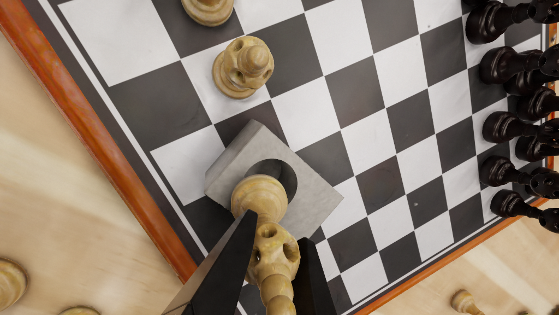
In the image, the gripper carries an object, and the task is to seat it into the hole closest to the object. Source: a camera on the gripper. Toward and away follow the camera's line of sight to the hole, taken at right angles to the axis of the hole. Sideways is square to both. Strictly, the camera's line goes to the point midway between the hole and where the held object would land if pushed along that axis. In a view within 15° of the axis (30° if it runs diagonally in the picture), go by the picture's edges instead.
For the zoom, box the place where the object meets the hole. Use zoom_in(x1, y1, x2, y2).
zoom_in(140, 85, 370, 315)
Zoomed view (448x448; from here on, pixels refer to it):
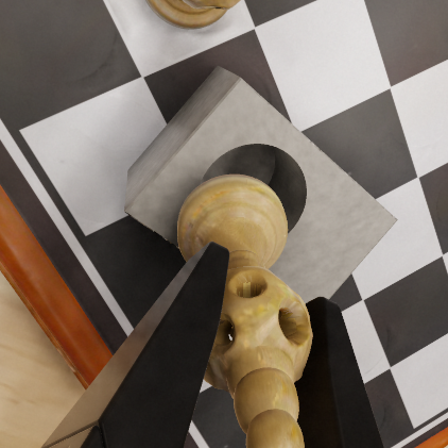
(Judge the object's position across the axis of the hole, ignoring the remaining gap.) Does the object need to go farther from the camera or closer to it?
Closer to the camera, by 1 mm.
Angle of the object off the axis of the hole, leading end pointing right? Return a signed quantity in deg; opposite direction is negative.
8
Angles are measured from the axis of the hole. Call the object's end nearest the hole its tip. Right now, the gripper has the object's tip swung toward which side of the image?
Right
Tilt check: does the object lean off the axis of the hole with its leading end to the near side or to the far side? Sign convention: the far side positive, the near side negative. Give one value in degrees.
0
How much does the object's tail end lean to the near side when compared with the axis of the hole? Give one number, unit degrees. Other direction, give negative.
0
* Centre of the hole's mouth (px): [253, 198]
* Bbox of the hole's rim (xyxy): [196, 143, 306, 250]
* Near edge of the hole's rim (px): [228, 151]
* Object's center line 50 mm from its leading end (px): [253, 363]
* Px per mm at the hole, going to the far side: 3.3
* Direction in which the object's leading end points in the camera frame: [-0.15, -0.31, 0.94]
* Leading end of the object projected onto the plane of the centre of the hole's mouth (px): [229, 216]
